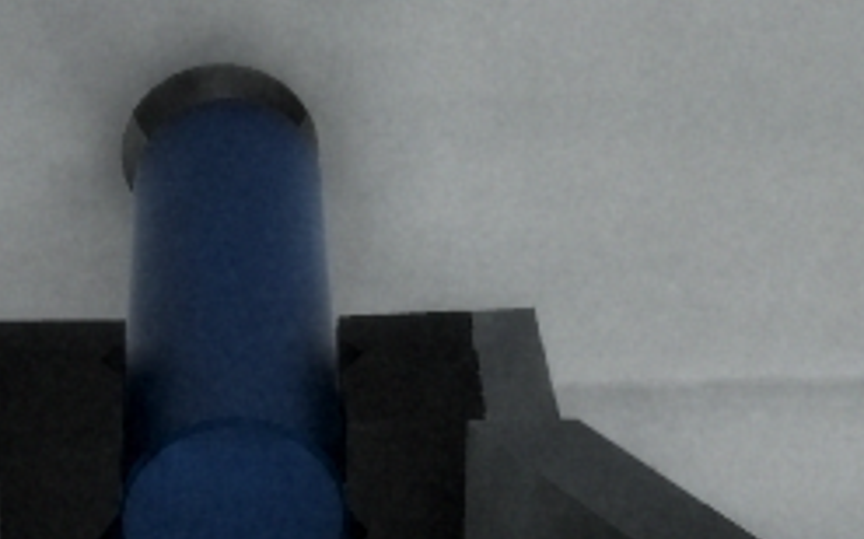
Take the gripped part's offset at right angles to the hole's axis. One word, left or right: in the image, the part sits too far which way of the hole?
right
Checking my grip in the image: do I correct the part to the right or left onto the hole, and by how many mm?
Left, 0.6 mm
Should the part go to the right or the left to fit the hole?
It should go to the left.
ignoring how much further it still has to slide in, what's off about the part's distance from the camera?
it's too far
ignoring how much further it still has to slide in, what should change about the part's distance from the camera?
make it closer
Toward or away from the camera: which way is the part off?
Away from the camera
